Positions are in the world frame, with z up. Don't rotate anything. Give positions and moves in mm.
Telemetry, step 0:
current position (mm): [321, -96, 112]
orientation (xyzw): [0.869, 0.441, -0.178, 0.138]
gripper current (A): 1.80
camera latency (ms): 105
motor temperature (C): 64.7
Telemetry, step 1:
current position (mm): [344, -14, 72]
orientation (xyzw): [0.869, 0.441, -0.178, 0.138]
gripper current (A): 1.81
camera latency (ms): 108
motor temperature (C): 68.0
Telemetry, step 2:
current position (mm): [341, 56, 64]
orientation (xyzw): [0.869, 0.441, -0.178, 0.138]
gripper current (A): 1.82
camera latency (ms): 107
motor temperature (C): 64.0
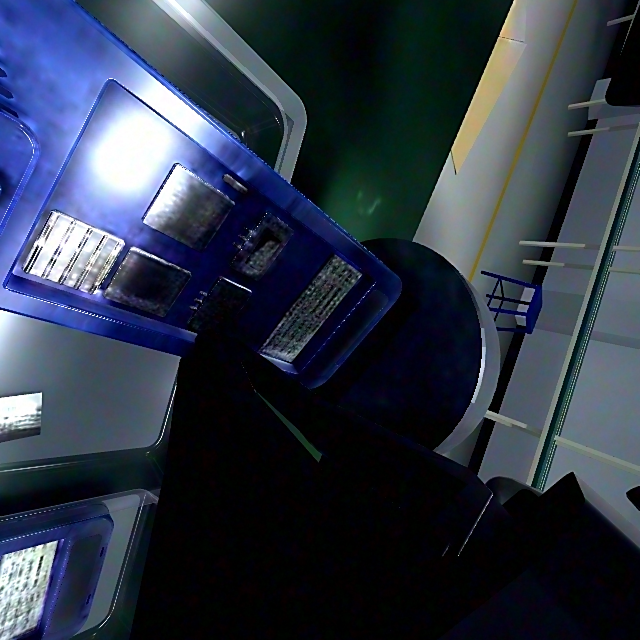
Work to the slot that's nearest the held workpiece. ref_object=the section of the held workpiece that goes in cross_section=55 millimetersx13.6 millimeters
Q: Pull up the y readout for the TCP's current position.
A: 56 mm
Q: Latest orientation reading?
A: [0.869, 0.441, -0.178, 0.138]
